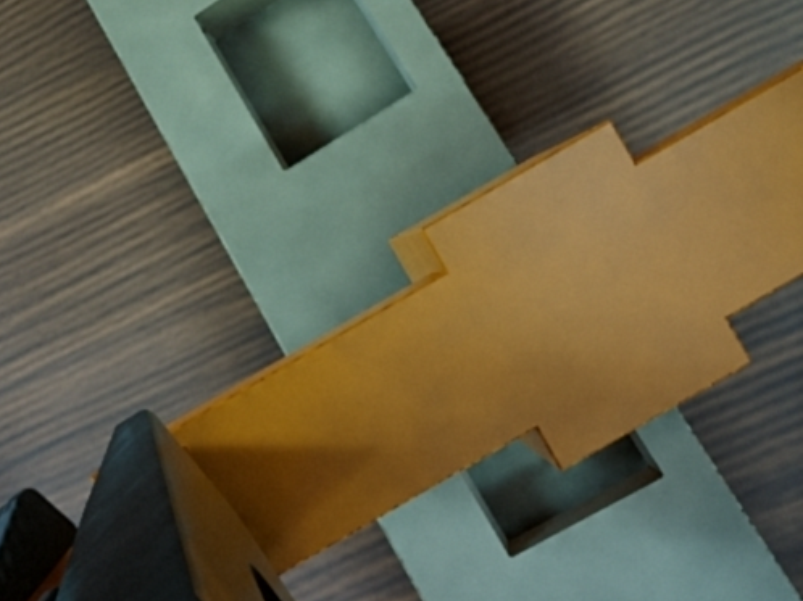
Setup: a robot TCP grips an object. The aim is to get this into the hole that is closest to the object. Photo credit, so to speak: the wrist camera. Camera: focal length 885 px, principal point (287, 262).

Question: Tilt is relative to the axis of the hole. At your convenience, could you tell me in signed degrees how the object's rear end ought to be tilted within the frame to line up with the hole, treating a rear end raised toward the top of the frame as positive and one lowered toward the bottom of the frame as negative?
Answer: +5°
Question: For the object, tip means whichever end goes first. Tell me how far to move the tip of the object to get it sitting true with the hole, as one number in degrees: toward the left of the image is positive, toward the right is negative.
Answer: -12°
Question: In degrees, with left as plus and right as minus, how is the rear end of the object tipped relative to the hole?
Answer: -12°
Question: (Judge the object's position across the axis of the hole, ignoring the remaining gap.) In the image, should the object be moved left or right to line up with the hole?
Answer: Right
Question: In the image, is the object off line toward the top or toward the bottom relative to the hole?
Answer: Toward the top
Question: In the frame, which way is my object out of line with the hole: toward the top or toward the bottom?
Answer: top
